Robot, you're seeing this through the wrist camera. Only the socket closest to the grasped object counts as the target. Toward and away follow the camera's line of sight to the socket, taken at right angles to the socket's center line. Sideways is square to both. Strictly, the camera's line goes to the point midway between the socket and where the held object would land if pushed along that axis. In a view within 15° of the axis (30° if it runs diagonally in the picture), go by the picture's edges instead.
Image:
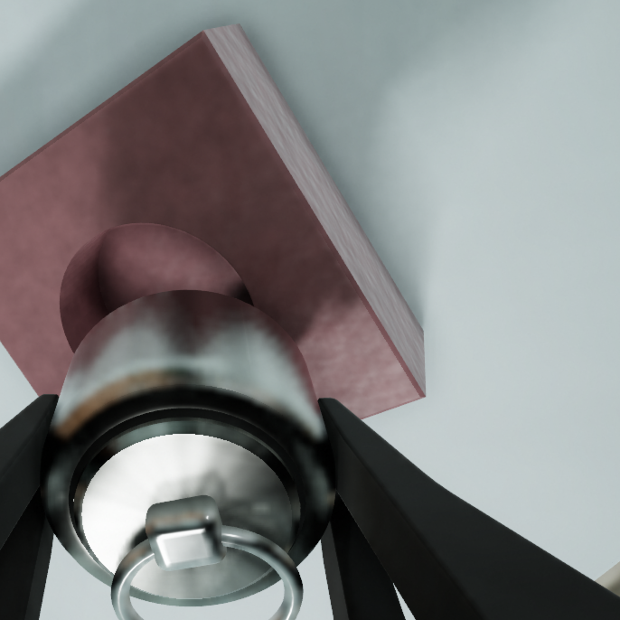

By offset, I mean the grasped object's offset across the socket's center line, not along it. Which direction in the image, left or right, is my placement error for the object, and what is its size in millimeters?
Right, 13.6 mm

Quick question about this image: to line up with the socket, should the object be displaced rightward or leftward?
It should be displaced leftward.

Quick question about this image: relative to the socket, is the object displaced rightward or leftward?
It's displaced rightward.

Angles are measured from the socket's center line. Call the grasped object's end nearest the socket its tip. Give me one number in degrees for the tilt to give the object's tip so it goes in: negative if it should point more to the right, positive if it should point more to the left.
-15°

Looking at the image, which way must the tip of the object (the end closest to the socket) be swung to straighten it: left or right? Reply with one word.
right
